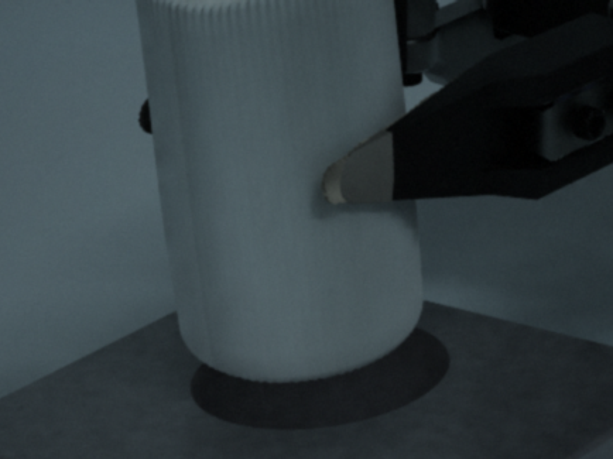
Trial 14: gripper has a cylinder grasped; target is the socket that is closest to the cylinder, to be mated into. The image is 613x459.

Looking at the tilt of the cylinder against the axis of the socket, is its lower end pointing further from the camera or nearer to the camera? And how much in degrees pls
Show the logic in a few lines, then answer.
If it were straight, the cylinder would be seen about 67° from end-on
It's seen about 58° from end-on
Its back end leans 67 - 58 = 9° nearer to the camera, so its lower end points further from the camera
Final answer: Further, 9°
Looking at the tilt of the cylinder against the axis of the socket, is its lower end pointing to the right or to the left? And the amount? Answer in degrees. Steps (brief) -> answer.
Lower end at x=302, y=322
50 mm back along its center line: x=269, y=31
If it were straight, that would be at x=266, y=13
The difference has a component of 1.5 px to the right
At about 6.82 px/mm, that's 1.5 / 6.82 = 0.2 mm
Its back end leans asin(0.2 / 50) = 0° that way
Final answer: 0°
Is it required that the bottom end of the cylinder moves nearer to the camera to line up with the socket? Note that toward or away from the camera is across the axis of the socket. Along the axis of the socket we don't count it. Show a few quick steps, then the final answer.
Lower end at x=302, y=322, socket at x=319, y=371
Gap along the axis ≈ 8.0 mm
Pushed straight in, it lands at x=308, y=368
Its miss has a component of 3.7 px further from the camera
Scale that way ≈ 2.6 px/mm
Offset = 3.7 / 2.6 = 1.4 mm
Final answer: Yes
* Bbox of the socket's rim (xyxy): [190, 318, 449, 429]
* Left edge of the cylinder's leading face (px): x=182, y=336
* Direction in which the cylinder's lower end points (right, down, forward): [0.09, 0.84, 0.53]
